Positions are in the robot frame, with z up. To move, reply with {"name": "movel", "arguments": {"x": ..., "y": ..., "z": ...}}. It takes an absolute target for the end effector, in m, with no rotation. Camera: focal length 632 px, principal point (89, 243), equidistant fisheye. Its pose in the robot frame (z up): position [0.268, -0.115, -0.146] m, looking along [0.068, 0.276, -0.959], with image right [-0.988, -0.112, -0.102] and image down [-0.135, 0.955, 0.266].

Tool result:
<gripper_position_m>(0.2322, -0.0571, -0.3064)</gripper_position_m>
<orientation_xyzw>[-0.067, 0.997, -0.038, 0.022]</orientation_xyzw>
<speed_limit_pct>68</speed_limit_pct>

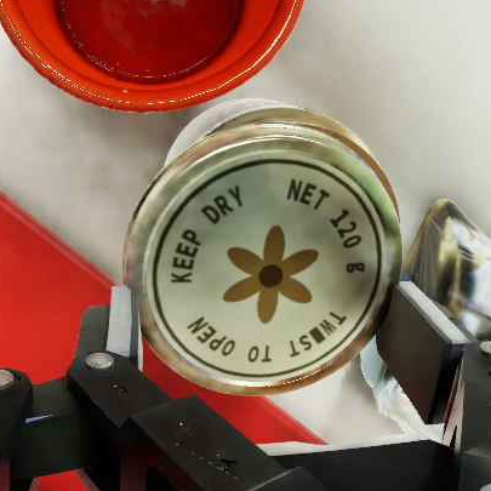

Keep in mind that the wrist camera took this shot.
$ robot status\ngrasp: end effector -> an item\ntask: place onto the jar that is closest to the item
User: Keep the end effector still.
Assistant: {"name": "movel", "arguments": {"x": 0.2322, "y": -0.0571, "z": -0.3064}}
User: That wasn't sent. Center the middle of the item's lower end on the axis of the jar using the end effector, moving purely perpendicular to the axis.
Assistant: {"name": "movel", "arguments": {"x": 0.2217, "y": -0.0600, "z": -0.3064}}
